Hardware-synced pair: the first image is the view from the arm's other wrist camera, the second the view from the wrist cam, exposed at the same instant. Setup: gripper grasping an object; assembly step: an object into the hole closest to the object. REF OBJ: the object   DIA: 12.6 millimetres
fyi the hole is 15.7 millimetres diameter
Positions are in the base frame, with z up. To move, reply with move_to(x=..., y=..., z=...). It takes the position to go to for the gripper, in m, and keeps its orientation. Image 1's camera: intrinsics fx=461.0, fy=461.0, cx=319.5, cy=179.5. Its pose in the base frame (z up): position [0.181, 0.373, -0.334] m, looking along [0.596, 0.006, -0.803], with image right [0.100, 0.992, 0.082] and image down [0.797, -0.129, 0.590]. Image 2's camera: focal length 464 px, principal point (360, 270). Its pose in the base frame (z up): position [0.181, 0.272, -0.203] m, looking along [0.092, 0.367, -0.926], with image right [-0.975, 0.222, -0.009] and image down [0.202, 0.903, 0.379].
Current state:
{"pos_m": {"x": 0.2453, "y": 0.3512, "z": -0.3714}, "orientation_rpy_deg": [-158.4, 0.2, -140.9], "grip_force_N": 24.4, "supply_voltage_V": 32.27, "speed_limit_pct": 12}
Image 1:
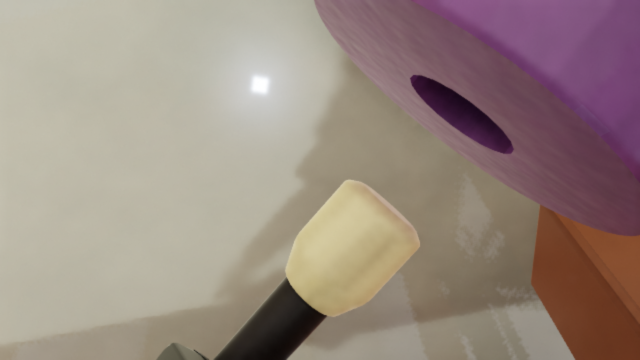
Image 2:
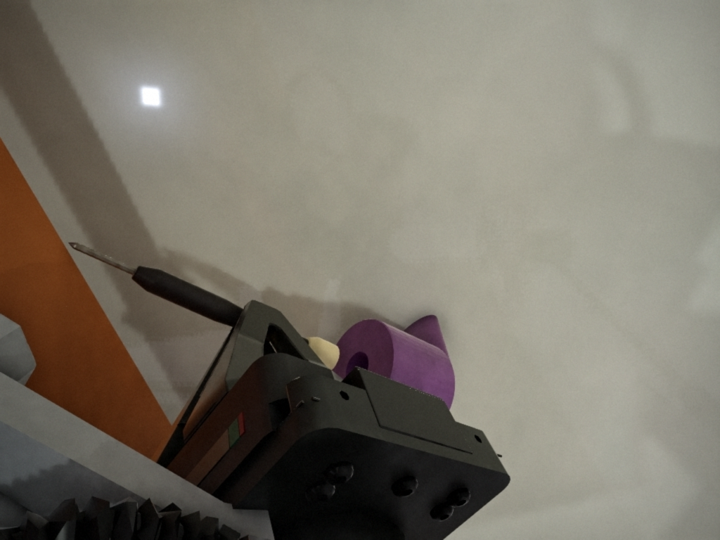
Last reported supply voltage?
32.27 V
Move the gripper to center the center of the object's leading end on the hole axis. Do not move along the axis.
move_to(x=0.2452, y=0.3510, z=-0.3717)
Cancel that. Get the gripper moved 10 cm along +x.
move_to(x=0.3453, y=0.3512, z=-0.3714)
